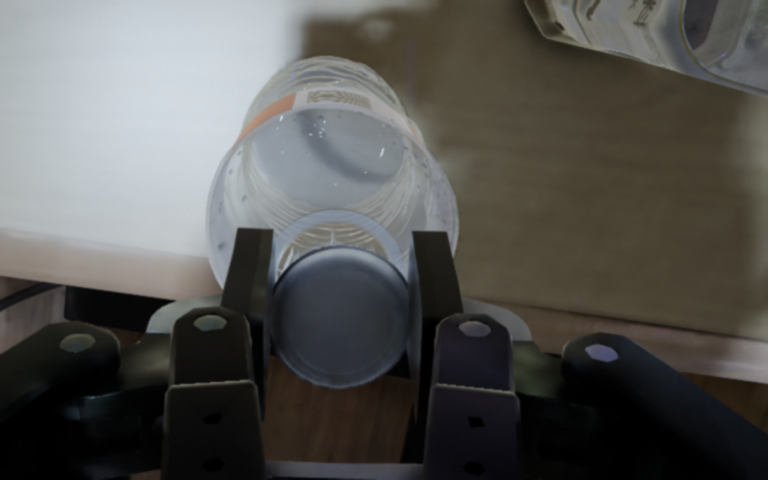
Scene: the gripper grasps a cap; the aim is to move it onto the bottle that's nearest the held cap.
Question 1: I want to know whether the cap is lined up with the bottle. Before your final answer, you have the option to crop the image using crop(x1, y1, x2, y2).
crop(250, 220, 470, 440)
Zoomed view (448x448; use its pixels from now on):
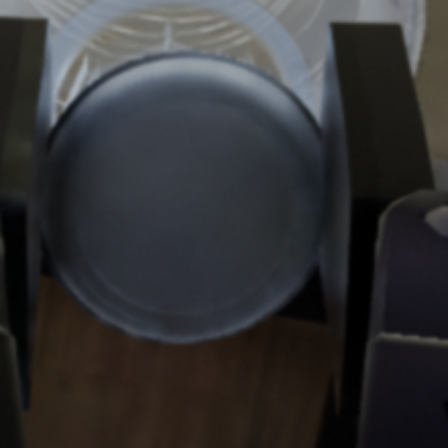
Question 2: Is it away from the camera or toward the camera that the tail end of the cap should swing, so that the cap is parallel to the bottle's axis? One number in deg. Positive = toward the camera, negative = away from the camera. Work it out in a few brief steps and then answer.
If it were straight, the cap would be seen about 22° from end-on
It's seen about 5° from end-on
Its tail end leans 22 - 5 = 17° toward the camera, so its leading end points away from the camera
=> -17
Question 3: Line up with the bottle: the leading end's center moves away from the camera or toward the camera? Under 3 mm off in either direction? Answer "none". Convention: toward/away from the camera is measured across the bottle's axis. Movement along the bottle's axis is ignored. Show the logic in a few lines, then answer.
Leading end at [186, 193], bottle at [169, 150]
Gap along the axis ≈ 11.8 mm
Pushed straight on, it lands at [183, 151]
Its miss has a component of 1.7 px away from the camera
Scale that way ≈ 8.97 px/mm
Offset = 1.7 / 8.97 = 0.2 mm
=> none
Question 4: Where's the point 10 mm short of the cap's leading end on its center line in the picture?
[188, 201]
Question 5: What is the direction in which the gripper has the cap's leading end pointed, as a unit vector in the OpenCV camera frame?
[-0.06, 0.01, 1.00]
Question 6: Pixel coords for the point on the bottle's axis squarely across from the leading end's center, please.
[170, 192]
